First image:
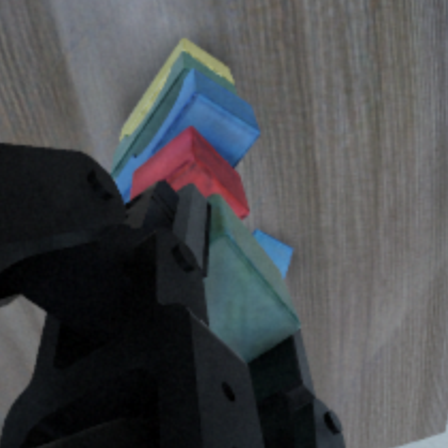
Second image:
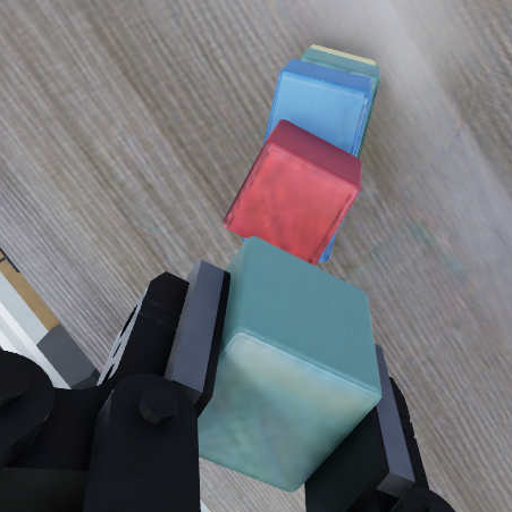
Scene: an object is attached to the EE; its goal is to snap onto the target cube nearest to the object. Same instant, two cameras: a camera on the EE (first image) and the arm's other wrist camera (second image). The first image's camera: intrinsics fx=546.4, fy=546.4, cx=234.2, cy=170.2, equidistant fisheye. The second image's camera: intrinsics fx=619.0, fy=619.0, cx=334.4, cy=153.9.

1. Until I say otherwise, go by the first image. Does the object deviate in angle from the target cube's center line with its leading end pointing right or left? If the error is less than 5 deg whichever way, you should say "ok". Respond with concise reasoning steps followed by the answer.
Leading end at (202, 265)
20 mm back along its center line: (207, 302)
If it were straight, that would be at (208, 316)
The difference has a component of 0.1 px left
At about 4.41 px/mm, that's 0.1 / 4.41 = 0.0 mm
Its back end leans asin(0.0 / 20) = 0° that way
Answer: ok

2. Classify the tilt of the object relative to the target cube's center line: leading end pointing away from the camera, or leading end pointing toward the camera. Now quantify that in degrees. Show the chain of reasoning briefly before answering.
Leading end at (202, 265)
20 mm back along its center line: (207, 302)
If it were straight, that would be at (208, 316)
The difference has a component of 12.8 px toward the camera
At about 3.31 px/mm, that's 12.8 / 3.31 = 3.9 mm
Its back end leans asin(3.9 / 20) = 11° that way, so its leading end points away from the camera
Answer: away, 11 deg

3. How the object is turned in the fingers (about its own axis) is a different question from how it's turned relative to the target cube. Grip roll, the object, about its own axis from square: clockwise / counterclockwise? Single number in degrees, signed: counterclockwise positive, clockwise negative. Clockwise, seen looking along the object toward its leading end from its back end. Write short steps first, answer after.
Across its leading end, its midline runs from (156, 297) to (251, 231)
Square in the fingers, that would run from (156, 297) to (250, 231)
So it's rolled about 1° clockwise
Answer: -1

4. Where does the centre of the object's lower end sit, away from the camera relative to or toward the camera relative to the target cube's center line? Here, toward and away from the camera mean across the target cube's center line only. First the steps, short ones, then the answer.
The first image: leading end at (202, 265), target cube at (190, 213)
The second image: leading end at (274, 311), target cube at (290, 208)
Let g be the gap along the axis, d the offset away from the first image's camera, and s the offset to the right in the first image
s ≈ 2.2 mm
In the first image it looks 13.6 mm out along the axis: 0.51 g + 0.86 d - 0.01 s = 13.6
In the second image it looks 22.0 mm out along the axis: 0.37 g - 0.66 d + 0.65 s = 22.0
Solving: g = 40.7 mm, d = -8.3 mm
Answer: toward

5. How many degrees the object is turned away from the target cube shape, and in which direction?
5° clockwise
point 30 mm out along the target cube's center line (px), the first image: (195, 267)
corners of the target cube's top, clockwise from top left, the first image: (127, 212), (194, 157), (251, 215), (186, 264)
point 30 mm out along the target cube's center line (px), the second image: (273, 254)
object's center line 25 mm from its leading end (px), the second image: (266, 402)
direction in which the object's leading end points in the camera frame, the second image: [-0.03, -0.43, 0.90]
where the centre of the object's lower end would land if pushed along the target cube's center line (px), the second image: (296, 237)
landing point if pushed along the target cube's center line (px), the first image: (194, 191)

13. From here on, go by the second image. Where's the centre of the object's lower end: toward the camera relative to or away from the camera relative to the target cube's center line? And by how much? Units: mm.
away, 7.6 mm

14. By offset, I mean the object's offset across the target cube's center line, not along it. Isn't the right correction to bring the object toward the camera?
Yes
